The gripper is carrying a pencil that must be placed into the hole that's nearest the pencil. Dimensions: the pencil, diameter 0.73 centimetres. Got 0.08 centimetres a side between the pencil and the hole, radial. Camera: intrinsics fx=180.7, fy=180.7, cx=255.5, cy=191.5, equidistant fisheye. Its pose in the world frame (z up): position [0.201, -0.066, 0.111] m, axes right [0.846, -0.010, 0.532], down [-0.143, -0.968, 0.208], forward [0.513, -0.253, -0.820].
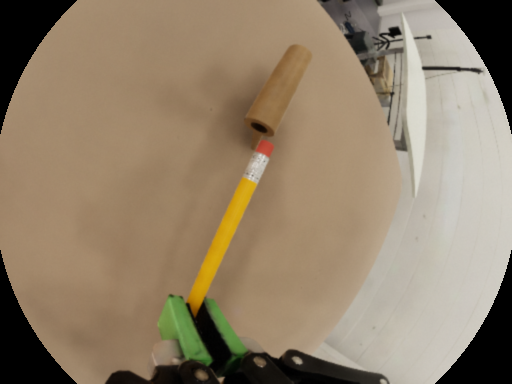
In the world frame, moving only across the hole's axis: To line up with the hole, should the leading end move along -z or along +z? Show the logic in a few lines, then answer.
Move right ≈ -6.7 mm, along [0.75, -0.45, 0.48]
Move farther from the camera ≈ 3.7 mm, along [0.41, -0.25, -0.88]
z: -6.7 × 0.48 + 3.7 × -0.88 = -6.5 mm
So: -z

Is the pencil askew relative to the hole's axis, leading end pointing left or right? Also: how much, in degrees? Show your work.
Leading end at [267, 143]
50 mm back along its center line: [218, 247]
If it were straight, that would be at [218, 246]
The difference has a component of 0.5 px right
At about 2.31 px/mm, that's 0.5 / 2.31 = 0.2 mm
Its tail end leans asin(0.2 / 50) = 0° that way
So: 0°

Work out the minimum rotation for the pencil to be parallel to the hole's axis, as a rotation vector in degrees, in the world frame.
[0, 0, 0]

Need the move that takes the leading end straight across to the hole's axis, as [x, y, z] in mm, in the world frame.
[-3.5, 2.1, -6.4]

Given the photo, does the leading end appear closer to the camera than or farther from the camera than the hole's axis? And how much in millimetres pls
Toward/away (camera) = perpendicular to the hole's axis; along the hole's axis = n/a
Closer, 3.7 mm

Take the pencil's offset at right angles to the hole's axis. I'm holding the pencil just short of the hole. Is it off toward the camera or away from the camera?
It's off toward the camera.

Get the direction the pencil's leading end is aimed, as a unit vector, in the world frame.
[0.52, 0.86, -0.01]

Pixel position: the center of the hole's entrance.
[259, 127]

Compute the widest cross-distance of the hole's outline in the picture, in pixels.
19 px

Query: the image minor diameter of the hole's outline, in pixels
7 px

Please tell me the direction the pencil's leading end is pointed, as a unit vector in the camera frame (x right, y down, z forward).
[0.42, -0.90, 0.06]

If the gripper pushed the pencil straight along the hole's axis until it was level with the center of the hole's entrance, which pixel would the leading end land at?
[273, 131]
